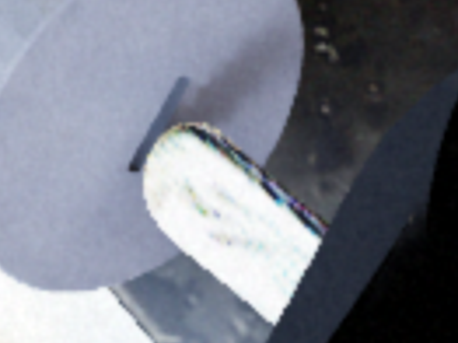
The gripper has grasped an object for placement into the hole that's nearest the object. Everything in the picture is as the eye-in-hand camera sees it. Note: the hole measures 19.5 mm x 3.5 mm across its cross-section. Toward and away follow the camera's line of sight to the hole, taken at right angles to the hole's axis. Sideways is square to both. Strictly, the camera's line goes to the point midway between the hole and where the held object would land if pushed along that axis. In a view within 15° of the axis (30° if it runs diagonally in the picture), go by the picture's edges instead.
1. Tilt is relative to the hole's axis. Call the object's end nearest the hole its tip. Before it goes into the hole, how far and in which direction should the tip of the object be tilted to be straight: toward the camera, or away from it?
5° toward the camera

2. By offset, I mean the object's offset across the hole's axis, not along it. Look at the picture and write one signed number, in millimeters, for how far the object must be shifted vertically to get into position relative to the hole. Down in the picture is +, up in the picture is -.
-3.7 mm
